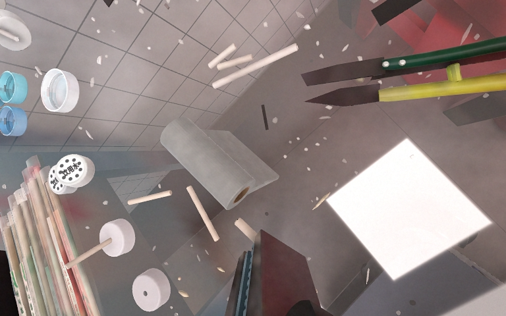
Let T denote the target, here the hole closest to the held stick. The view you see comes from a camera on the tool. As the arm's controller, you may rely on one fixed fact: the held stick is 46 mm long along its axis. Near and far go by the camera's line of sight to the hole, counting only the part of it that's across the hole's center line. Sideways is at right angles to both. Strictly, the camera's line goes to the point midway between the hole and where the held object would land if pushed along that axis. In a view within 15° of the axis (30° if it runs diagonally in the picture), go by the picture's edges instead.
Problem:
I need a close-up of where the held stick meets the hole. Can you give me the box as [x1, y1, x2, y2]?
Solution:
[180, 180, 280, 280]
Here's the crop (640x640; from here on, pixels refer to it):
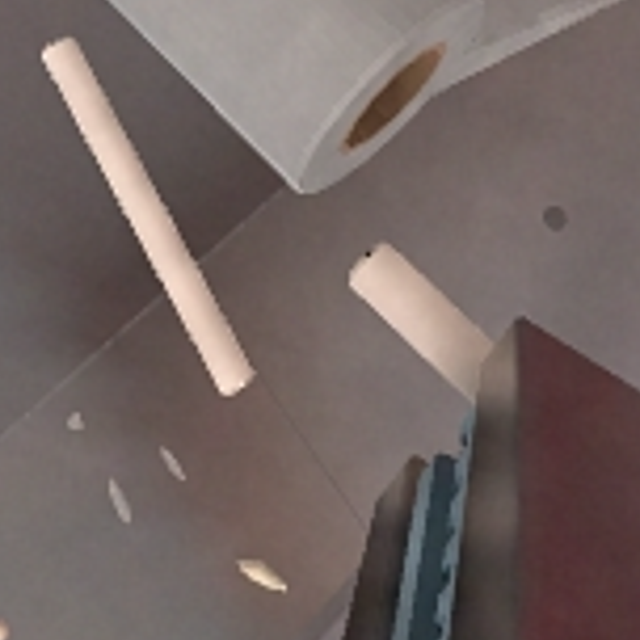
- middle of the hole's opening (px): [394, 98]
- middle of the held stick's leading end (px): [364, 260]
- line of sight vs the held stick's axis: 79°
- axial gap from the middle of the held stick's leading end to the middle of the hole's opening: 0.0065 m
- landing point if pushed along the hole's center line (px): [304, 198]
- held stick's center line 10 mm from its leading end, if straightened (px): [461, 357]

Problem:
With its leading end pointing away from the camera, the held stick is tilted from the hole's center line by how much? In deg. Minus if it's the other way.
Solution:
2
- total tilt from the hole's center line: 2°
